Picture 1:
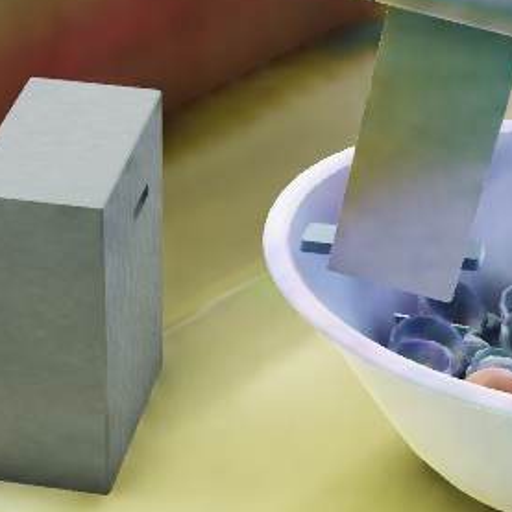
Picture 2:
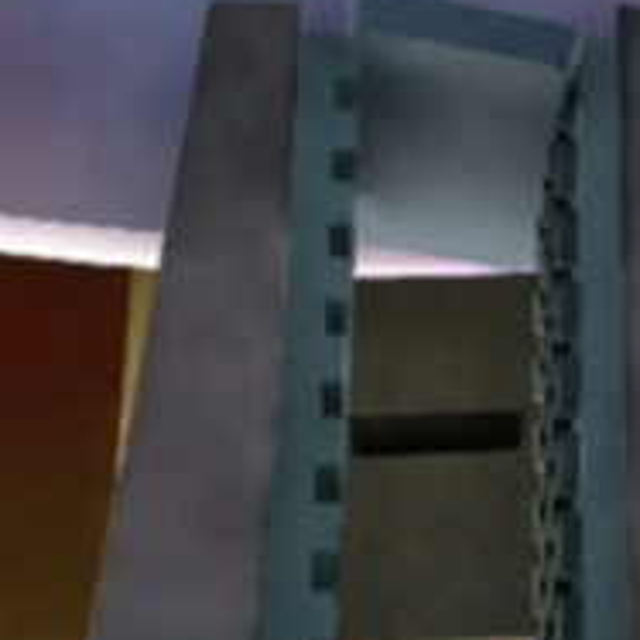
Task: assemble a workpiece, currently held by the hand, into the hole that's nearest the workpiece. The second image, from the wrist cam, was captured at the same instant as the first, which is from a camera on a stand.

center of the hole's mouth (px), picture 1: (140, 203)
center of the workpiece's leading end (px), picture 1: (303, 236)
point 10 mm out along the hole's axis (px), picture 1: (191, 209)
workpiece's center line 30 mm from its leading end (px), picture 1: (459, 253)
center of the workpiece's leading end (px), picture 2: (441, 243)
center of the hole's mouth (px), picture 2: (437, 433)
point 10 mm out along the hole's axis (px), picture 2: (438, 393)
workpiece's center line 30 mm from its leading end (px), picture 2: (460, 58)
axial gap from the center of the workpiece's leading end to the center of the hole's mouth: 32 mm
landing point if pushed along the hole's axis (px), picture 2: (438, 390)
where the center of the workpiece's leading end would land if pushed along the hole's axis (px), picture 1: (140, 217)

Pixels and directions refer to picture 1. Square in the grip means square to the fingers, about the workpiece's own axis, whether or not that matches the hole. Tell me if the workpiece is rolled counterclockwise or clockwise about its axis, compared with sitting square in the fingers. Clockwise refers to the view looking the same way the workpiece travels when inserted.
clockwise

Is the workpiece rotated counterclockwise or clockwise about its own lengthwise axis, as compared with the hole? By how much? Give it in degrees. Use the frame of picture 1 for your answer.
clockwise, 13 degrees

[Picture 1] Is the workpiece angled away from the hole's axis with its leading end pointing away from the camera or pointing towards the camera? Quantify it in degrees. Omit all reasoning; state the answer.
away, 2 degrees

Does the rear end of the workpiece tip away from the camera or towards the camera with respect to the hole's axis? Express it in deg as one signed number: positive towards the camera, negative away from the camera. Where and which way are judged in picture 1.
2

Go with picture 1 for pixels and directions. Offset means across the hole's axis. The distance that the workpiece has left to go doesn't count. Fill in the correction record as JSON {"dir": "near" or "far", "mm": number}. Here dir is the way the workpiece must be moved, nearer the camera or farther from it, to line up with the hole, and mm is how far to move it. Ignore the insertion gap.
{"dir": "near", "mm": 2}

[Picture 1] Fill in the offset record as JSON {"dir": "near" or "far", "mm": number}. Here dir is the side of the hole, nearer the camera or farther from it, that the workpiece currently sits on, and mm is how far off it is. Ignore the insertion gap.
{"dir": "far", "mm": 2}

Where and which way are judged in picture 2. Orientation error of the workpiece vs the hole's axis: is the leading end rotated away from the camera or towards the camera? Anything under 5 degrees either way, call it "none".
none
